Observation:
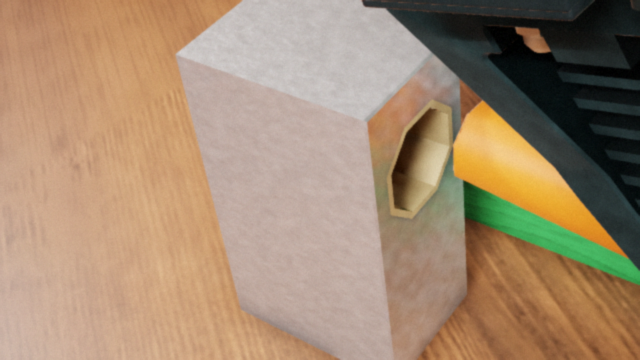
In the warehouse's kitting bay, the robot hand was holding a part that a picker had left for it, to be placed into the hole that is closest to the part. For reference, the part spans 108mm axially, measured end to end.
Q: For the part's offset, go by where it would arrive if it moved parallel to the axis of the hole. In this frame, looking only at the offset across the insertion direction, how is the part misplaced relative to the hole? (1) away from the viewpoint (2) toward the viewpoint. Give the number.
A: 1
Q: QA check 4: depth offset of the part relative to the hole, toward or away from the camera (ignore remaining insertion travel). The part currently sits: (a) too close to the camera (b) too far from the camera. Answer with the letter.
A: b
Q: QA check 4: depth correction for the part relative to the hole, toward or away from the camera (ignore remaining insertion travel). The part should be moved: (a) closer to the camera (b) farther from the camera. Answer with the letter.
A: a
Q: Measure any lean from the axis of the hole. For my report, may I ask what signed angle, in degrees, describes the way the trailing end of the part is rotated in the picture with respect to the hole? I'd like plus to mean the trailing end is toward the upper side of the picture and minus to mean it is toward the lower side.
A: -5°
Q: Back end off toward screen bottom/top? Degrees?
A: Toward screen bottom, 5°
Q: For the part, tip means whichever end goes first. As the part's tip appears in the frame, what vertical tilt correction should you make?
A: Tip tilted down
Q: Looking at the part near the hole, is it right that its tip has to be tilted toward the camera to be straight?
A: Yes
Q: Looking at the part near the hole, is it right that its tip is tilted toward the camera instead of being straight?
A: No
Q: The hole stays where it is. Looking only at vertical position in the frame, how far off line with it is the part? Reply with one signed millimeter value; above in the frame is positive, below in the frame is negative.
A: +8 mm
